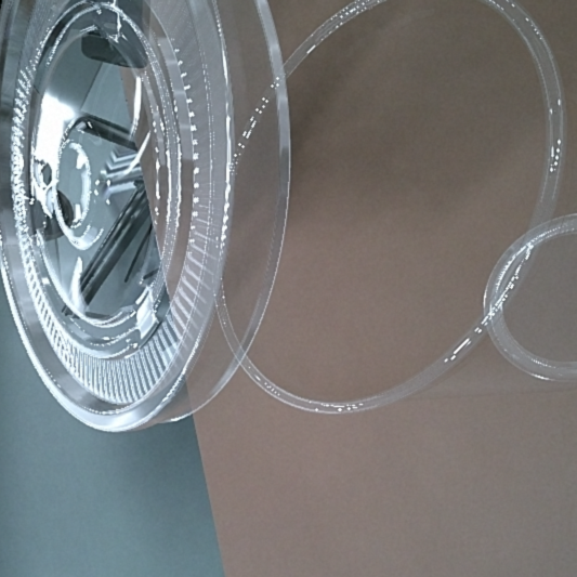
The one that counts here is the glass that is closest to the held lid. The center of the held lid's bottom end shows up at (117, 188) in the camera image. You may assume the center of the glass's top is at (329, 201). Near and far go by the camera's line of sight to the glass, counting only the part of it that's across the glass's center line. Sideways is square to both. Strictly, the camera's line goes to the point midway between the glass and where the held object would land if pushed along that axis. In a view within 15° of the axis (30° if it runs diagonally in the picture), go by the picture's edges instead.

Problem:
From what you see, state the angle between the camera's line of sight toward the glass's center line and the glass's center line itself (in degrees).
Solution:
47°
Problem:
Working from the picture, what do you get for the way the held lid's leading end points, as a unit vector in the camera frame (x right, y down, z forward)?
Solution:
[0.76, -0.13, 0.63]
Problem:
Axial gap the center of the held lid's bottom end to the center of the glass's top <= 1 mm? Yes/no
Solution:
No
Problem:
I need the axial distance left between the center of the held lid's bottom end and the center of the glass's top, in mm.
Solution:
44.3 mm
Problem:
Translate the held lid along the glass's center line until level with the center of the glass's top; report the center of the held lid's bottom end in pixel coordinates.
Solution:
(272, 238)
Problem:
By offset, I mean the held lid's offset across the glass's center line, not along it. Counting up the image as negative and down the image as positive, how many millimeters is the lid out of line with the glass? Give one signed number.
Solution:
+12.9 mm
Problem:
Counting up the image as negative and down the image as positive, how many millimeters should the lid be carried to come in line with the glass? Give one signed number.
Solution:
-12.9 mm
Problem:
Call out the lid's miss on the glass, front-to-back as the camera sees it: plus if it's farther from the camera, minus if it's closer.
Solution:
+15.4 mm
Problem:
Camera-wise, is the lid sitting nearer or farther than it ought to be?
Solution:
farther
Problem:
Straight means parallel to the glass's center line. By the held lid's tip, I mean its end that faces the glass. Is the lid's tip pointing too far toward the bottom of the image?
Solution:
No
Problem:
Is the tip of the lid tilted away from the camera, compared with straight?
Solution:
Yes
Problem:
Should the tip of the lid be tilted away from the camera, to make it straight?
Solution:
No
